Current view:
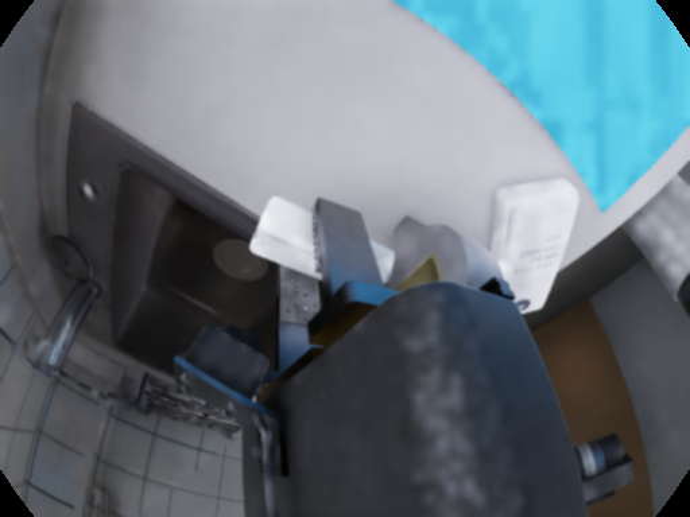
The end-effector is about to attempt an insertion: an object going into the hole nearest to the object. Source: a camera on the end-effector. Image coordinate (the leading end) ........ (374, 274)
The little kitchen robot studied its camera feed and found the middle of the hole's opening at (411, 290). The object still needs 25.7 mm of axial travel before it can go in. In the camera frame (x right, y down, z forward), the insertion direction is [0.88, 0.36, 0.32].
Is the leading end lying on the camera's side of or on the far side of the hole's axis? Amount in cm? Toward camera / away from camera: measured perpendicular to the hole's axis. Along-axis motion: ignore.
0.23 cm to the far side

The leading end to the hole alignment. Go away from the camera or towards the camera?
towards

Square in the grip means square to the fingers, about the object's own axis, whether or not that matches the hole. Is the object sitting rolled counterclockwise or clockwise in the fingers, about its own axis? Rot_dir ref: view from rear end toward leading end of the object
clockwise

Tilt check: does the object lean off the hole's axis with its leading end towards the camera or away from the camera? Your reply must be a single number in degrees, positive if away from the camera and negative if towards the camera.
0

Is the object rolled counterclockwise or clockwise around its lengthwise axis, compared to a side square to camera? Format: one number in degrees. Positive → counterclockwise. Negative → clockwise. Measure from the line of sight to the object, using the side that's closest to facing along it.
22

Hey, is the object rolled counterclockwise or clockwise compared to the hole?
clockwise

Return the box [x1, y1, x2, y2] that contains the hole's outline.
[388, 254, 440, 322]

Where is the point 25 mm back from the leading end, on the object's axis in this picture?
(335, 258)

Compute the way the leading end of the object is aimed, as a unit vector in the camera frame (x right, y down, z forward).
[0.87, 0.38, 0.32]

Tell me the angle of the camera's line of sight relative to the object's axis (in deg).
64

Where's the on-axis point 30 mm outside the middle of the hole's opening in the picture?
(369, 273)

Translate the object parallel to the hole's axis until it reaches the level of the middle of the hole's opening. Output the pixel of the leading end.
(409, 288)

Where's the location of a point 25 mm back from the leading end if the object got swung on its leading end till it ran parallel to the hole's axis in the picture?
(335, 258)
